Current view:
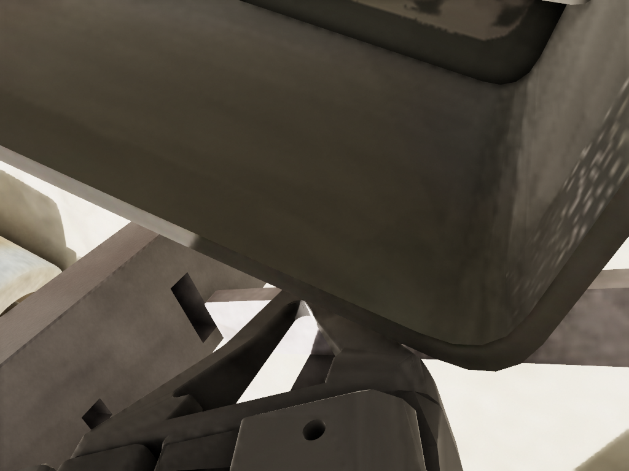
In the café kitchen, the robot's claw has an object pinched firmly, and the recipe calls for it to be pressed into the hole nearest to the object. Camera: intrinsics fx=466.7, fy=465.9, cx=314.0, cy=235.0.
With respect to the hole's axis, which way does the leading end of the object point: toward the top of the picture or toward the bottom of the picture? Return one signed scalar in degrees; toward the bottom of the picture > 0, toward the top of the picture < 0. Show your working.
Leading end at (222, 321)
50 mm back along its center line: (339, 320)
If it were straight, that would be at (340, 319)
The difference has a component of 1.0 px toward the bottom of the picture
At about 3.17 px/mm, that's 1.0 / 3.17 = 0.3 mm
Its tail end leans asin(0.3 / 50) = 0° that way
Final answer: 0
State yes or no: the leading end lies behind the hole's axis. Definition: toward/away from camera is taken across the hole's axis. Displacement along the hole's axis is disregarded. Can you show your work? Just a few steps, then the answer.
Leading end at (222, 321), hole at (195, 308)
Gap along the axis ≈ 17.2 mm
Pushed straight in, it lands at (190, 321)
Its miss has a component of 4.9 px toward the viewer
Scale that way ≈ 1.87 px/mm
Offset = 4.9 / 1.87 = 2.6 mm
Final answer: No
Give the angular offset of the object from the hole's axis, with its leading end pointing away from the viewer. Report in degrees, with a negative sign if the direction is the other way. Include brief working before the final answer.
Leading end at (222, 321)
50 mm back along its center line: (339, 320)
If it were straight, that would be at (340, 319)
The difference has a component of 0.9 px toward the viewer
At about 1.49 px/mm, that's 0.9 / 1.49 = 0.6 mm
Its tail end leans asin(0.6 / 50) = 1° that way, so its leading end points away from the viewer
Final answer: 1
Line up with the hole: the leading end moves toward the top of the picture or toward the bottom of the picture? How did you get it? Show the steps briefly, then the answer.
Leading end at (222, 321), hole at (195, 308)
Gap along the axis ≈ 17.2 mm
Pushed straight in, it lands at (190, 321)
Its miss has a component of 13.7 px toward the bottom of the picture
Scale that way ≈ 2.55 px/mm
Offset = 13.7 / 2.55 = 5.4 mm
Final answer: Up
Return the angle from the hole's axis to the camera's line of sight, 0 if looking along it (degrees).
44
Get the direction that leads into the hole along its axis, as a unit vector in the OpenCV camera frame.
[-0.85, 0.10, 0.51]
